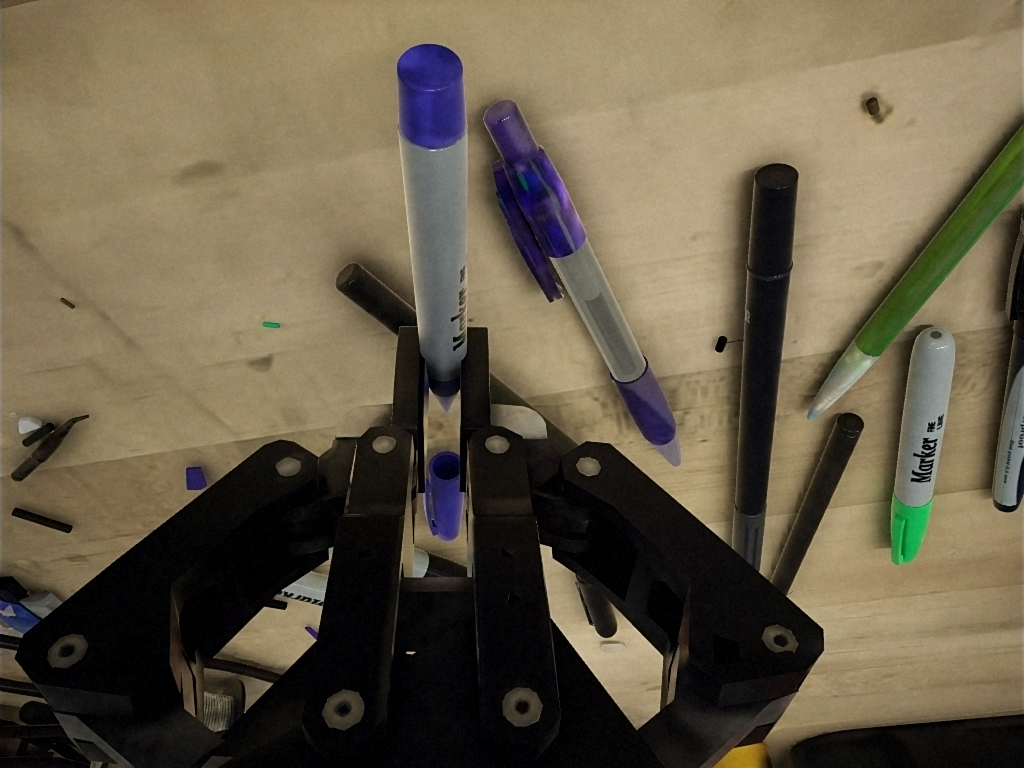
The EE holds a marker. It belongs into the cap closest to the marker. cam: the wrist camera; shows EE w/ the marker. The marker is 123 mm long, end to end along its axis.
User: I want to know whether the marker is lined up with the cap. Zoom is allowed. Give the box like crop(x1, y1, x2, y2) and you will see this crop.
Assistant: crop(340, 280, 550, 490)
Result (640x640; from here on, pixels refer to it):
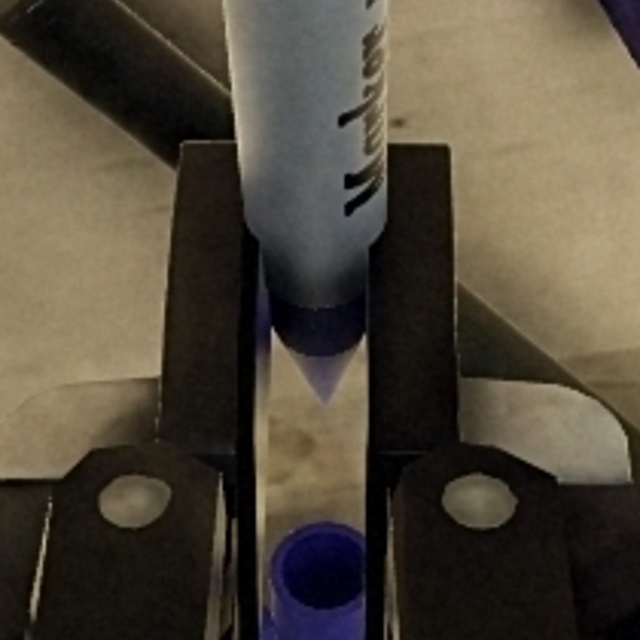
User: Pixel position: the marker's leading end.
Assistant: (325, 401)
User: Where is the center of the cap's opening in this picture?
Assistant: (325, 570)
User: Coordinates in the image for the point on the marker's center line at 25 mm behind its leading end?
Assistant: (319, 284)
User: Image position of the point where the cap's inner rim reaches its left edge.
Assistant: (280, 571)
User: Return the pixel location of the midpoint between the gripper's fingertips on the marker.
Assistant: (319, 235)
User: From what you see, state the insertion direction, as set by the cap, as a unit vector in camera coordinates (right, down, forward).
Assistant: [-0.06, 0.58, 0.81]
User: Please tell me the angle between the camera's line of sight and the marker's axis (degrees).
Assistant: 23.0
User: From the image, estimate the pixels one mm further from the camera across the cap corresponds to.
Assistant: 8.3
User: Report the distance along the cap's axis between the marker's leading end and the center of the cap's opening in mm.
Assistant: 35.4 mm
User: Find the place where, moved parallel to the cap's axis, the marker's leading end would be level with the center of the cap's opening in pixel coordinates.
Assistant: (328, 585)
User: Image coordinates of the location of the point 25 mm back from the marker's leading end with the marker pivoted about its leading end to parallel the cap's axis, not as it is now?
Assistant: (322, 239)
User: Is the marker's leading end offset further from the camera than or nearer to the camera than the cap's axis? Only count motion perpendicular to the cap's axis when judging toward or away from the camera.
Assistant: nearer
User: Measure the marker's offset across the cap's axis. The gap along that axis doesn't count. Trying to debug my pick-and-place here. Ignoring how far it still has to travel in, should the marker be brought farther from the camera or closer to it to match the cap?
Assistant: Farther
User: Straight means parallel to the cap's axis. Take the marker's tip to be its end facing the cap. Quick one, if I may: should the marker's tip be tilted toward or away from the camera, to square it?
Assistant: Toward
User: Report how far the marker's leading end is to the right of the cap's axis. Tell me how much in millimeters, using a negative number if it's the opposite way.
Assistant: 0.3
